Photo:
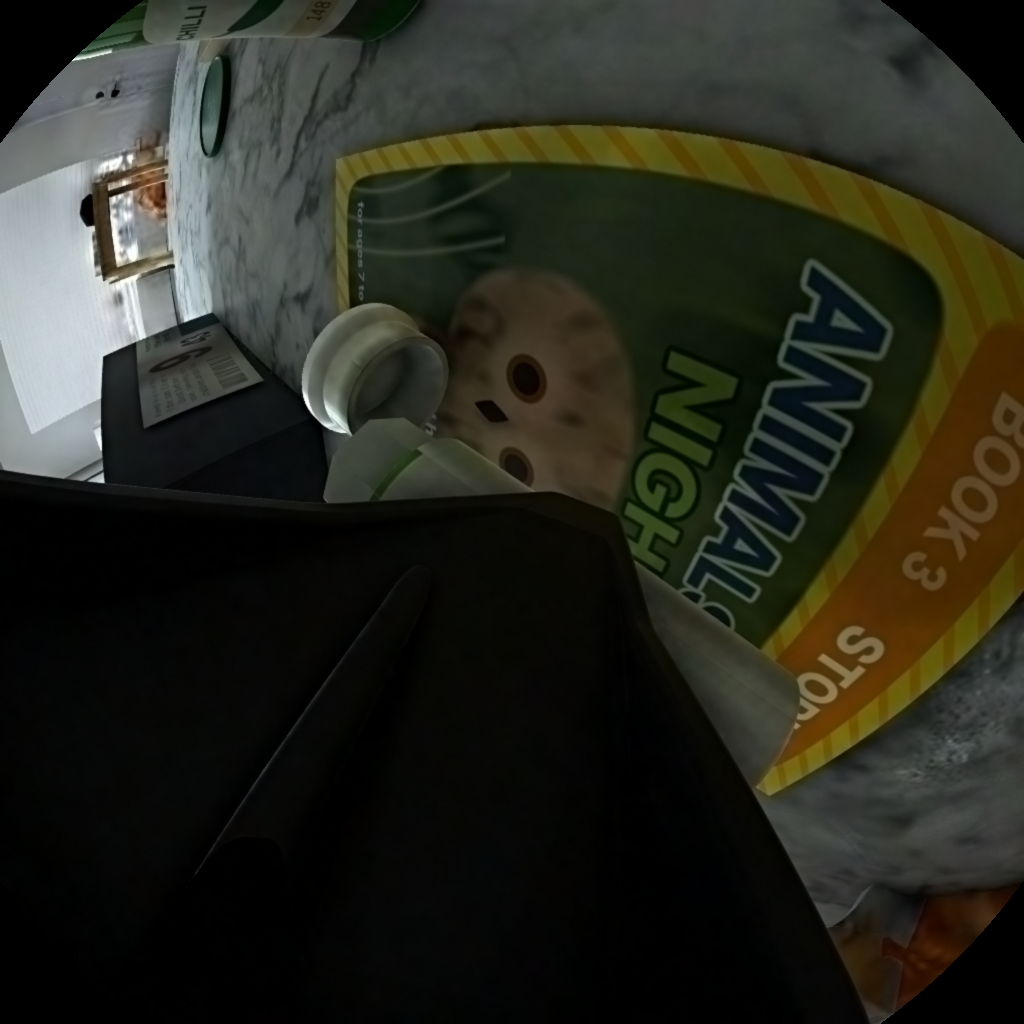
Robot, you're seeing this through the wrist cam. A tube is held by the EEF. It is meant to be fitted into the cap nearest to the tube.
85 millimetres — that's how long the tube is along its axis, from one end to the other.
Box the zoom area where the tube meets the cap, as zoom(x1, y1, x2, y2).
zoom(150, 280, 460, 590)
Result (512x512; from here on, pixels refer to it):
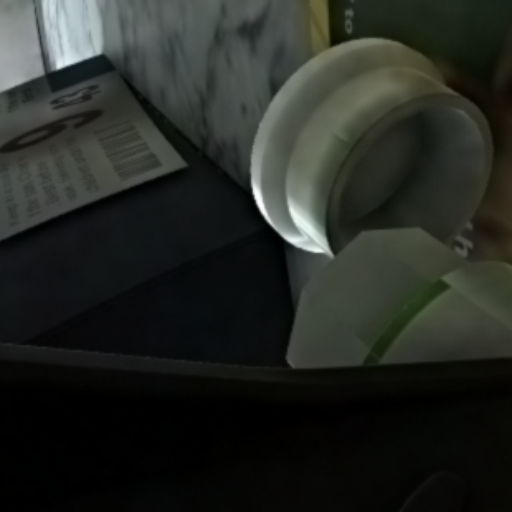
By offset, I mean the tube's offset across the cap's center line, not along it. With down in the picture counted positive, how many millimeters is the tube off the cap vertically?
15.9 mm
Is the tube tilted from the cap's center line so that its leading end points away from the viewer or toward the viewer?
Toward
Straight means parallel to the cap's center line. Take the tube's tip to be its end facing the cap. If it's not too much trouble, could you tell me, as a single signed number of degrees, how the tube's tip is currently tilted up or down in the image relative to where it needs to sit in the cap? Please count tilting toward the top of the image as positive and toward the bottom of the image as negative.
-2.5°
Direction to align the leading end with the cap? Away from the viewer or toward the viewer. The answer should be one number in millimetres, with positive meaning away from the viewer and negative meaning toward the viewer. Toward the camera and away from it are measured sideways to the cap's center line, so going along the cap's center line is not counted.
5.6
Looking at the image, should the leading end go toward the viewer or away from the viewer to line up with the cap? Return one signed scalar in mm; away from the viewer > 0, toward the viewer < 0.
5.6
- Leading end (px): (365, 310)
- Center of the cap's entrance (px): (415, 191)
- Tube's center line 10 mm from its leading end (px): (419, 354)
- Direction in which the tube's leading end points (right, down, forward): [-0.77, -0.55, 0.33]
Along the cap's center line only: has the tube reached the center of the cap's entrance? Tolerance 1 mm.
No
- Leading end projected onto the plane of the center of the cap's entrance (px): (318, 266)
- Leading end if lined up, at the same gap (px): (467, 229)
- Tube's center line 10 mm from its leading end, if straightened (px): (415, 356)
